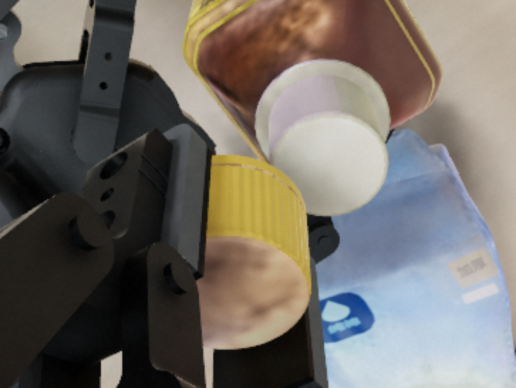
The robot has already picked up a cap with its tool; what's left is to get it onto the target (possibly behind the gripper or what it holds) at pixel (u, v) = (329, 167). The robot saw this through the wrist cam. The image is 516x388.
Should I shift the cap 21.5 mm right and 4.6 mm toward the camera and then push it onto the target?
No. Tilt the cap's rear end 10° toward the camera, pivoting on its leading end. Then make that move, and guide it straight on.

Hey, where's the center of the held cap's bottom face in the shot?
(227, 216)

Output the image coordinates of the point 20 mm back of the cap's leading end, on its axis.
(225, 288)

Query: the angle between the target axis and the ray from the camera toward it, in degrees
29°

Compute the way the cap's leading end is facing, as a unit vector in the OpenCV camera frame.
[0.00, -0.62, 0.78]

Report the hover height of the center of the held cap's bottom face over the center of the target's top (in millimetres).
10.9 mm

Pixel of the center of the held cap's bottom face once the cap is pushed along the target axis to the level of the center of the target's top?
(229, 189)

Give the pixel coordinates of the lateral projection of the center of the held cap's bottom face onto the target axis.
(333, 193)
